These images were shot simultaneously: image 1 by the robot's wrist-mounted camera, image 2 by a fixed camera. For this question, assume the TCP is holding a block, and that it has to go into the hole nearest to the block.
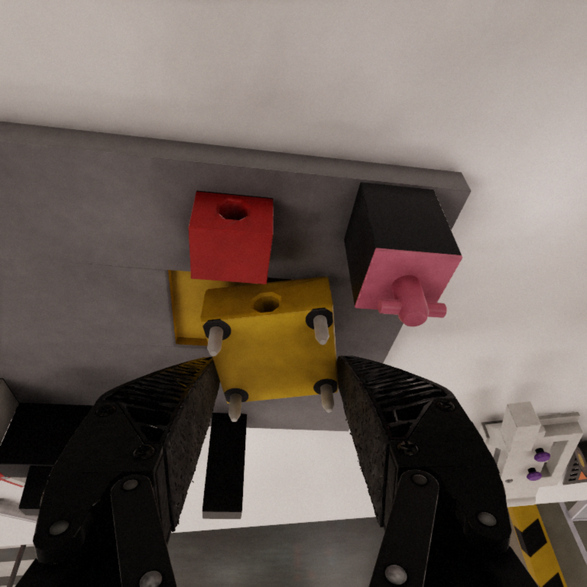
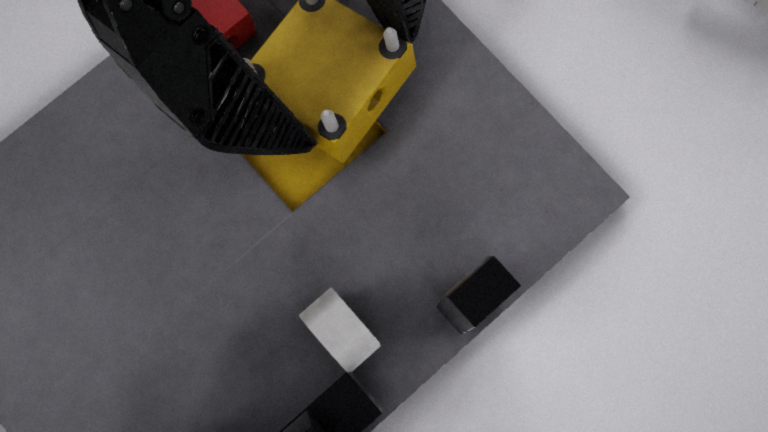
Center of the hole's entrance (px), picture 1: (229, 316)
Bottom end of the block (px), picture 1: (274, 326)
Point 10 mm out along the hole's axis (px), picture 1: (227, 335)
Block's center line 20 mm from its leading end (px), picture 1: (274, 362)
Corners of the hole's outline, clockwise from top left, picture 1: (165, 270), (295, 280), (280, 352), (174, 346)
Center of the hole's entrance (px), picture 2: (299, 125)
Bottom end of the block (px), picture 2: (331, 85)
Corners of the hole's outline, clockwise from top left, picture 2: (210, 120), (306, 41), (389, 130), (291, 213)
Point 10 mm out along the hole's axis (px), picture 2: (296, 117)
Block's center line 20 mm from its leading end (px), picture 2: (321, 60)
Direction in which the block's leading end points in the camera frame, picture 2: [0.12, 0.30, 0.95]
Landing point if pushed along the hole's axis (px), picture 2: (332, 90)
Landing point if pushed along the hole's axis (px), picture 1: (274, 315)

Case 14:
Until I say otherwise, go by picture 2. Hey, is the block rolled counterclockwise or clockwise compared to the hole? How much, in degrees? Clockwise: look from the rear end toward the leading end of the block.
13° counterclockwise

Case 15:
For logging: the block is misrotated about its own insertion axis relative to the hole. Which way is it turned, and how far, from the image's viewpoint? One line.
counterclockwise 13 degrees

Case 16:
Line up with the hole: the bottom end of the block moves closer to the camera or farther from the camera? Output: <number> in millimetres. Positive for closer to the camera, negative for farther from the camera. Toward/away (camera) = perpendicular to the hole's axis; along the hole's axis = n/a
10

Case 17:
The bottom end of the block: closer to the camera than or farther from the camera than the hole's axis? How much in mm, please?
10 mm farther

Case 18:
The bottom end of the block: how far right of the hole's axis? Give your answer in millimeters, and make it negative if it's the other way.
16

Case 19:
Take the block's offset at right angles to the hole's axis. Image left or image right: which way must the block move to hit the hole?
Image left

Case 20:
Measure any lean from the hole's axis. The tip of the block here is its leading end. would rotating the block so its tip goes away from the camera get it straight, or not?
yes

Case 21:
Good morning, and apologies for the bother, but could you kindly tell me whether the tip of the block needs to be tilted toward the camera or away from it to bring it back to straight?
Away

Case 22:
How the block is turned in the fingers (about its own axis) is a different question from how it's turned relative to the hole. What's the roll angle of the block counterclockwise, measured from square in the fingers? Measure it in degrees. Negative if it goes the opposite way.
7

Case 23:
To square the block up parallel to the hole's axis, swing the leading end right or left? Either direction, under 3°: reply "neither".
Left

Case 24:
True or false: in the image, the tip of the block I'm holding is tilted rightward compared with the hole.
True
